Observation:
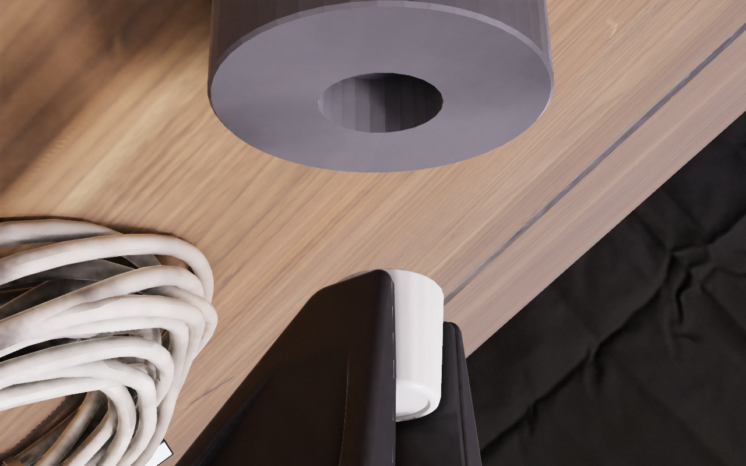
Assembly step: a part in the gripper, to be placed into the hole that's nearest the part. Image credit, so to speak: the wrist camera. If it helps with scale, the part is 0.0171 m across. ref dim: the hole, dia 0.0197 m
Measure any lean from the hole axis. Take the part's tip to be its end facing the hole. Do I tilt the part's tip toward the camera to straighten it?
Yes.

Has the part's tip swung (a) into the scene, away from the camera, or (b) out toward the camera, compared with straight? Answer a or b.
a

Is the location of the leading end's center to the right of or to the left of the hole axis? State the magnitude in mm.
0.1 mm right

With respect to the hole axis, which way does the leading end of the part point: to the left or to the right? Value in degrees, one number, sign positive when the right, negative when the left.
0

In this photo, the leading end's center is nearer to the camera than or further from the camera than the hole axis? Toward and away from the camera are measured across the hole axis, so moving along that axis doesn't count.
further

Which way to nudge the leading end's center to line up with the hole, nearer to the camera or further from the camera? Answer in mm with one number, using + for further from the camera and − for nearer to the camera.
-1.6
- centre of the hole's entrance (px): (380, 104)
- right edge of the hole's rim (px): (443, 103)
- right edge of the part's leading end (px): (443, 294)
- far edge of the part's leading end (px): (386, 321)
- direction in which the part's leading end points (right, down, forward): [-0.01, -0.84, 0.54]
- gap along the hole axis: 31.0 mm
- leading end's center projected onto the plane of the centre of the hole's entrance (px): (381, 109)
